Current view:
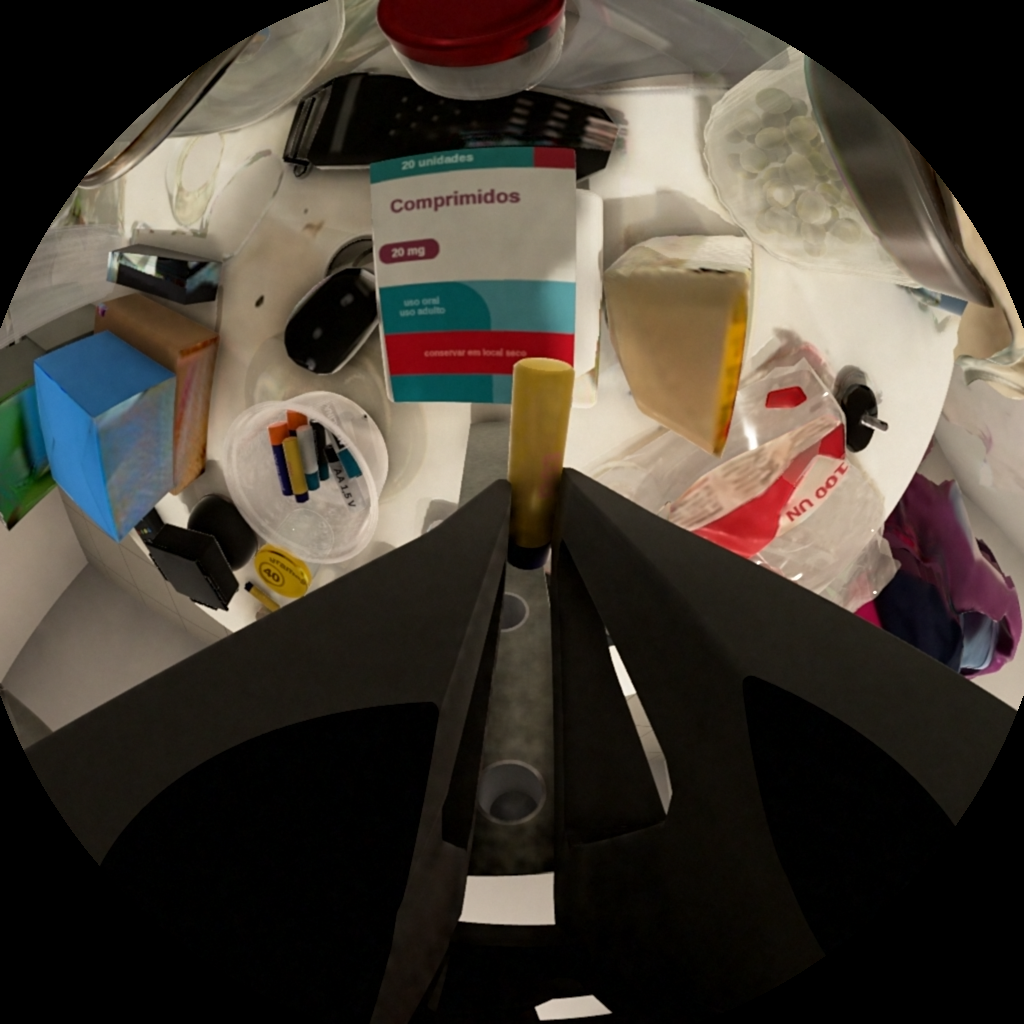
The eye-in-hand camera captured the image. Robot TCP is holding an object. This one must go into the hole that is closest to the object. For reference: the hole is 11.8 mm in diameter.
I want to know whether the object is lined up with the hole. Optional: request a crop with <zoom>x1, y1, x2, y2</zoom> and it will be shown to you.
<zoom>390, 360, 680, 650</zoom>
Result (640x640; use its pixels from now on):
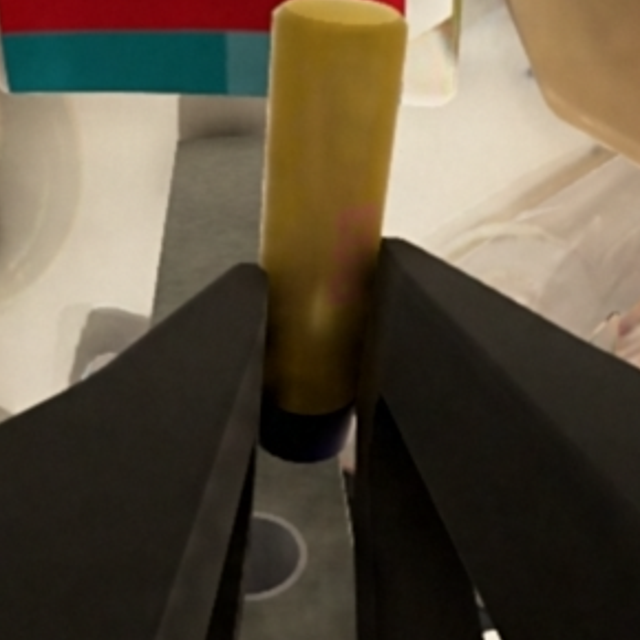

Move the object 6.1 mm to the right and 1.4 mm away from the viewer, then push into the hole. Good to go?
No. That move goes the wrong way. Swing the object's back end 5 degrees to the left and 2 degrees away from the viewer, pivoting on its leading end. Shift the object 6.1 mm to the left and 1.4 mm away from the viewer. Then guide it straight in.

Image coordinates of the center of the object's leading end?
(299, 441)

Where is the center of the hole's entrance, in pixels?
(248, 554)

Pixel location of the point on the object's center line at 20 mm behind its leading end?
(317, 268)

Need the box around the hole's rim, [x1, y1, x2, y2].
[196, 516, 300, 595]

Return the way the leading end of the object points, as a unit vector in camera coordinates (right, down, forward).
[-0.05, 0.80, 0.60]

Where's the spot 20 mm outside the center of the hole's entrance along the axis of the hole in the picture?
(236, 421)

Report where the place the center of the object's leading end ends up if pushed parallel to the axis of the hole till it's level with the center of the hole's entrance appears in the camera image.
(302, 560)

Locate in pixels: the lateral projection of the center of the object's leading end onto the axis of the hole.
(237, 435)

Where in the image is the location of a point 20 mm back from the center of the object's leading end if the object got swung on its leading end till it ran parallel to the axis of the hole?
(295, 263)

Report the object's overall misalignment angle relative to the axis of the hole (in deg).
6
